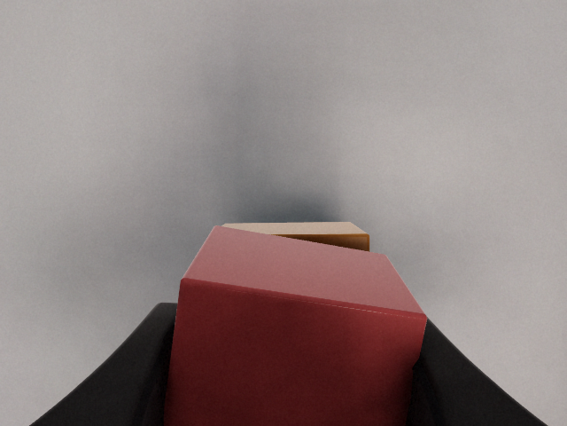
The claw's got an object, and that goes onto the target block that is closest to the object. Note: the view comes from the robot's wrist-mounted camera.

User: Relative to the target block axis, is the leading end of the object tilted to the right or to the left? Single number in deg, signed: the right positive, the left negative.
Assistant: 0
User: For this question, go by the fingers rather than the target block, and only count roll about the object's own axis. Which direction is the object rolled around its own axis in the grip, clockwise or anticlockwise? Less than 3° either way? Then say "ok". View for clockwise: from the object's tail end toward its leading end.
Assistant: Clockwise
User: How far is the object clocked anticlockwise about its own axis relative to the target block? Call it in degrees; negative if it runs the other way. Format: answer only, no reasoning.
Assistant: -9
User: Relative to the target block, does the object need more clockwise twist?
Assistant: No.
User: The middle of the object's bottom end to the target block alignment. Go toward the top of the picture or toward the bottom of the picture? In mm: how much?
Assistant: Down, 0.4 mm
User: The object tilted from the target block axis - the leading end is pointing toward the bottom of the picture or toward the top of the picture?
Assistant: Up
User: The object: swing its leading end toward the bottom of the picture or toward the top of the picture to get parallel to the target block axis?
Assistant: Down
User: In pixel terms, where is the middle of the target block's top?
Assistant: x=289, y=315
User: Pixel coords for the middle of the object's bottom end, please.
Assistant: x=287, y=321
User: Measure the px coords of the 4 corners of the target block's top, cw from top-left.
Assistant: x=206, y=234, x=371, y=233, x=370, y=394, x=208, y=395
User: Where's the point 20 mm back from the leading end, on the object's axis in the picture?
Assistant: x=287, y=358
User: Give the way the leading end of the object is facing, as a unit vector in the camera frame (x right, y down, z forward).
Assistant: [0.01, -0.18, 0.98]
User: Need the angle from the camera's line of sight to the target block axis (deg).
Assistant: 13°
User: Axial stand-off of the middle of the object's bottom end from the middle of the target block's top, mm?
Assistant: Unclear when looking along the axis: roughly 0 to 13 mm. A look from the side would settle it.
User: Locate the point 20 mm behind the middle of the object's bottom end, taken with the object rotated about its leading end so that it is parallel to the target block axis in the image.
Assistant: x=288, y=346
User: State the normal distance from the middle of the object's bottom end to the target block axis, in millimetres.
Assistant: 0.6 mm
